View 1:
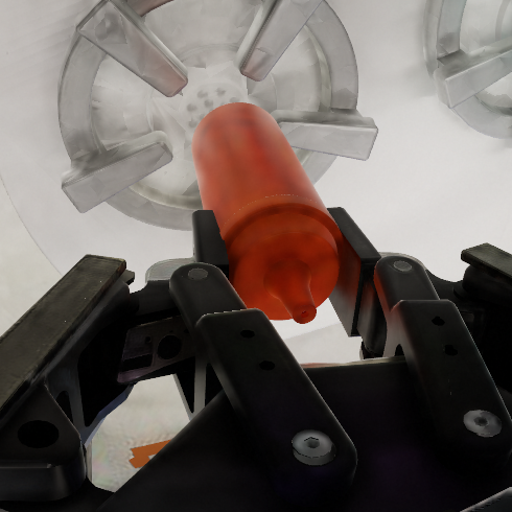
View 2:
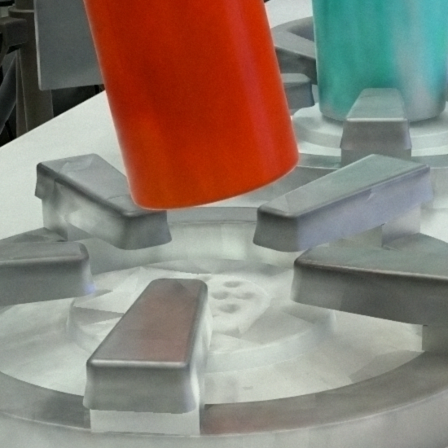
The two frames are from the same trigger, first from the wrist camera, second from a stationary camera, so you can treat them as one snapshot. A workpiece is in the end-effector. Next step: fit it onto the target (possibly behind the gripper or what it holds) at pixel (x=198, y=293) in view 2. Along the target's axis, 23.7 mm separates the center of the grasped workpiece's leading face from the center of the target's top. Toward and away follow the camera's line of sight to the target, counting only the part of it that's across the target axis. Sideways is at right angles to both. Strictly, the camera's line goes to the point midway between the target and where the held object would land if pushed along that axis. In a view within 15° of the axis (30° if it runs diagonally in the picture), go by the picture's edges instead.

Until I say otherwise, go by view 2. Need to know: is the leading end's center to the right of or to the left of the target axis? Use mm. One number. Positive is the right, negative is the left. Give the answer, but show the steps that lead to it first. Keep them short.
Leading end at (216, 182), target at (198, 293)
Gap along the axis ≈ 23.7 mm
Pushed straight on, it lands at (219, 289)
Its miss has a component of 20.8 px to the right
Scale that way ≈ 4.71 px/mm
Offset = 20.8 / 4.71 = 4.4 mm
Answer: +4.4
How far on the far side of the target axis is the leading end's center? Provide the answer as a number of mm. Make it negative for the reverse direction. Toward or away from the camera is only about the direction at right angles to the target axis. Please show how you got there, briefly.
View 2: leading end at (216, 182), target at (198, 293)
View 1: leading end at (236, 145), target at (215, 112)
Let g be the gap along the axis, d the offset away from view 2's camera, and s the offset to the right in view 2
s ≈ 4.4 mm
In view 2 it looks 23.0 mm out along the axis: 0.94 g + 0.35 d = 23.0
In view 1 it looks 3.0 mm across the axis (right is positive): 0.97 d + 0.23 s = 3.0
Solving: g = 23.7 mm, d = 2.0 mm
Answer: +2.0
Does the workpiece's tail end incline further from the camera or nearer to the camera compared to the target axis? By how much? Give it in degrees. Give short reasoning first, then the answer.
If it were straight, the workpiece would be seen about 74° from end-on
It's seen about 77° from end-on
Its tail end leans 77 - 74 = 3° further from the camera, so its leading end points nearer to the camera
Answer: further, 3 deg
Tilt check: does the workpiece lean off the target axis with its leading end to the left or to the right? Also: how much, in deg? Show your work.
Leading end at (216, 182)
30 mm back along its center line: (180, 43)
If it were straight, that would be at (212, 39)
The difference has a component of 32.4 px to the left
At about 4.96 px/mm, that's 32.4 / 4.96 = 6.5 mm
Its tail end leans asin(6.5 / 30) = 13° that way, so its leading end points to the right
Answer: right, 13 deg
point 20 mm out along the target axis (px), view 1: (224, 135)
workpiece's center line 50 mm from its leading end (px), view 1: (258, 198)
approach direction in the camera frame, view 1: [-0.12, -0.56, 0.82]
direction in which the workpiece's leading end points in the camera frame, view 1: [-0.03, -0.38, 0.93]
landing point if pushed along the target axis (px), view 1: (224, 116)
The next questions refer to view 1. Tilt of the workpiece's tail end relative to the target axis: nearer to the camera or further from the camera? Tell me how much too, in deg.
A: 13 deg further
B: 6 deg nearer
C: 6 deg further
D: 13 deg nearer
D
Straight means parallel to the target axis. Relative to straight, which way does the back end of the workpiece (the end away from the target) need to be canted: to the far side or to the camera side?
Far side
